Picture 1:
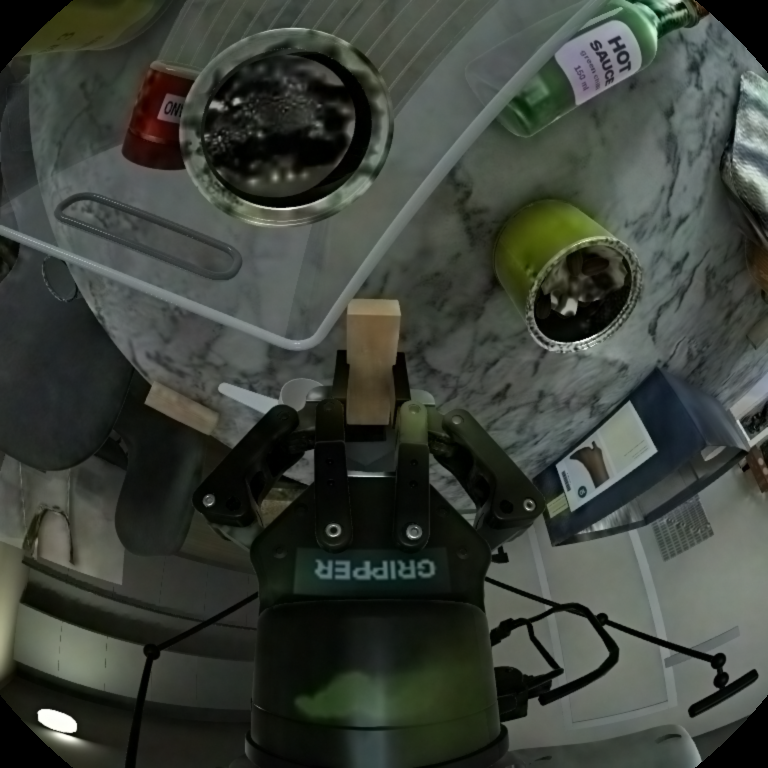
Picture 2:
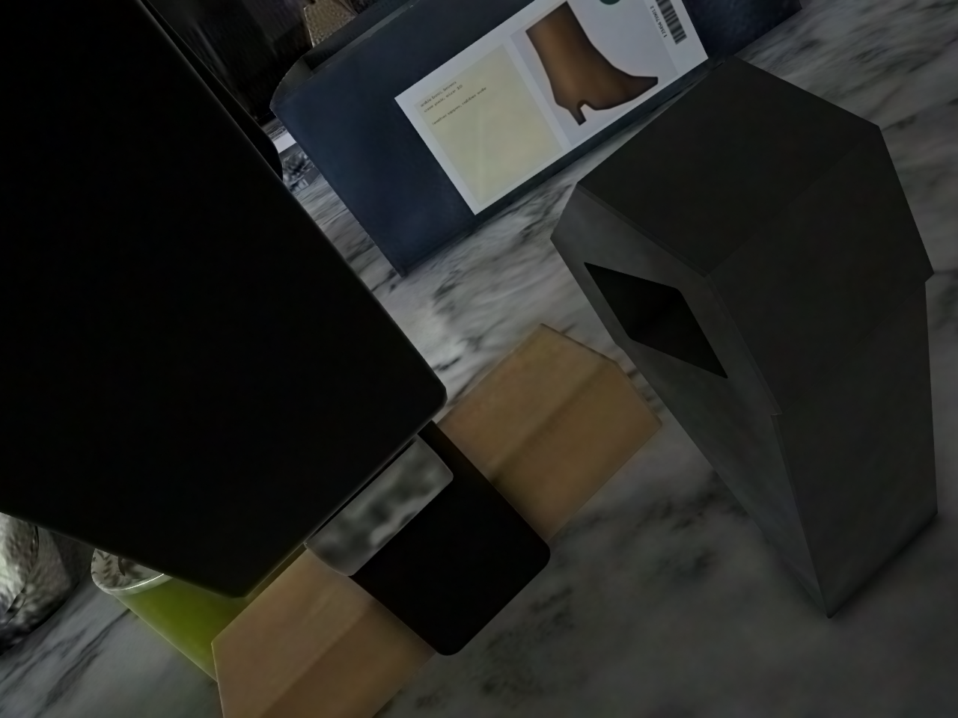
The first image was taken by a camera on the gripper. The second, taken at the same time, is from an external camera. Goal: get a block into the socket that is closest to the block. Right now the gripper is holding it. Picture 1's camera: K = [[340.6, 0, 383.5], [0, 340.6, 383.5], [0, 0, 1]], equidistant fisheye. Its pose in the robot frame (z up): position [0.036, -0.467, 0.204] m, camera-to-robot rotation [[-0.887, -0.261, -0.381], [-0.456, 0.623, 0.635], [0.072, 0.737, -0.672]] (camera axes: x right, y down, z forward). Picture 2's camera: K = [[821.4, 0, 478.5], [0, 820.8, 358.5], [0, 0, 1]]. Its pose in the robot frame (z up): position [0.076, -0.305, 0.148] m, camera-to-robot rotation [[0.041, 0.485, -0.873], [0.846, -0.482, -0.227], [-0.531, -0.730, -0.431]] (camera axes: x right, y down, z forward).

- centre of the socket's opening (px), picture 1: (363, 430)
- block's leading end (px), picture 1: (367, 415)
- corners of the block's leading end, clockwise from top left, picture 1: (347, 406), (387, 407), (388, 425), (347, 425)
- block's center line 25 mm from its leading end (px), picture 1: (369, 385)
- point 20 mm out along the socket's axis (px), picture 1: (364, 410)
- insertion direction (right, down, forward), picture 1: [-0.06, 0.68, 0.74]
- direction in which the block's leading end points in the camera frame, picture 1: [-0.07, 0.73, 0.68]
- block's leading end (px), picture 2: (600, 369)
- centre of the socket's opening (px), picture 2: (651, 316)
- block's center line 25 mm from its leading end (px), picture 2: (489, 478)
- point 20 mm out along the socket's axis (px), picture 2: (558, 397)
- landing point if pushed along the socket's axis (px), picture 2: (650, 326)
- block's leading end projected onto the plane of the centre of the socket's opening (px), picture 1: (367, 426)
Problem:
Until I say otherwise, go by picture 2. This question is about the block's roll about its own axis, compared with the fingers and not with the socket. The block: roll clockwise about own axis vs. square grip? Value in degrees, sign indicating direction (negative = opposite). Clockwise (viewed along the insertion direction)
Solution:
-1
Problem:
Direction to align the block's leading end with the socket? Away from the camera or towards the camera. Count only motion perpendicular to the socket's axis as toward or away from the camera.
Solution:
towards
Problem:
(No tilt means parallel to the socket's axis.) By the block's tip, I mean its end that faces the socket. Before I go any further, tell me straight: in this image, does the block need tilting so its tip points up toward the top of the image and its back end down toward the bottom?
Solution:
No
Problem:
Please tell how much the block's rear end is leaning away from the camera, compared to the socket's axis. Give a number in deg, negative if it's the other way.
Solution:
3
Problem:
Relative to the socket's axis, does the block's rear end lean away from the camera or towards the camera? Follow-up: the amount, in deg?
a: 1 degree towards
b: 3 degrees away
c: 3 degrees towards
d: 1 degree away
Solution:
b
